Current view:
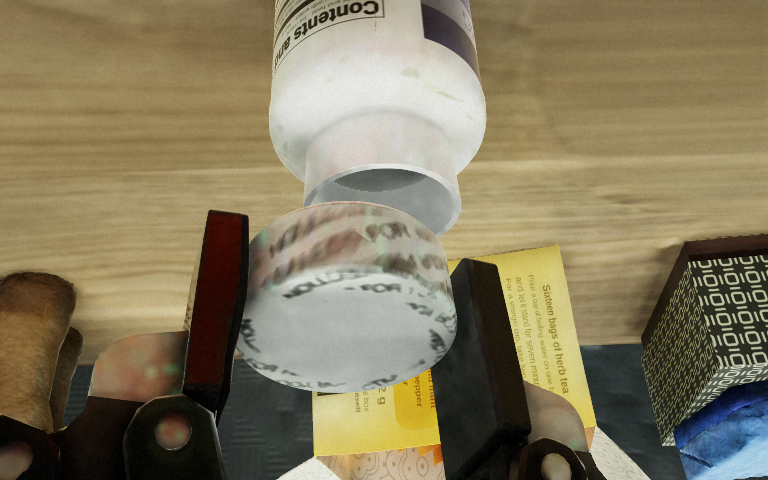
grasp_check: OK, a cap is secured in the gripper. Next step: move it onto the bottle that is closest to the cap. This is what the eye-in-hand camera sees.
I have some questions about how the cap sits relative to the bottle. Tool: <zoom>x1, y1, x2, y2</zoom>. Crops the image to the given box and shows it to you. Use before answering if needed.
<zoom>220, 40, 580, 400</zoom>
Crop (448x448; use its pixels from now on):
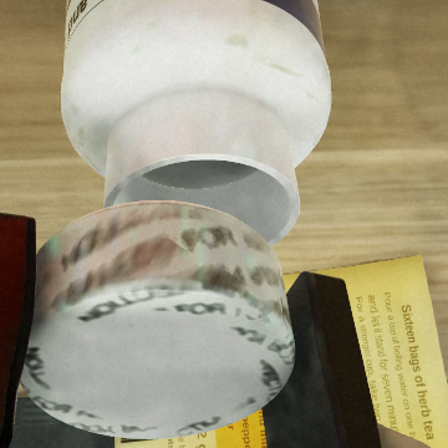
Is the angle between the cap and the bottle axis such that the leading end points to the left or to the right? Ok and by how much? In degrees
left, 1°
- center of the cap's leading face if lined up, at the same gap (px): [204, 272]
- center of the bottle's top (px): [201, 215]
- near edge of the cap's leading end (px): [149, 193]
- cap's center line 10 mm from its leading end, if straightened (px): [157, 340]
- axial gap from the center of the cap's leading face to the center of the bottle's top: 0.0105 m
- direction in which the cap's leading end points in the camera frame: [-0.06, -0.76, 0.65]
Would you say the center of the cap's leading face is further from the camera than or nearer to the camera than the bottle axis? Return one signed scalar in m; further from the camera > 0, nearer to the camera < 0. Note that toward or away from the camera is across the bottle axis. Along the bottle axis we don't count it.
0.0021
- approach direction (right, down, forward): [-0.04, -0.85, 0.53]
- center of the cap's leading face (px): [156, 281]
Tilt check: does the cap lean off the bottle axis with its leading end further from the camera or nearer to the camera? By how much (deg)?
further, 9°
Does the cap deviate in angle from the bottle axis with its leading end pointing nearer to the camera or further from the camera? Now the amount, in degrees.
further, 9°
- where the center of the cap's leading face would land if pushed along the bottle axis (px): [155, 224]
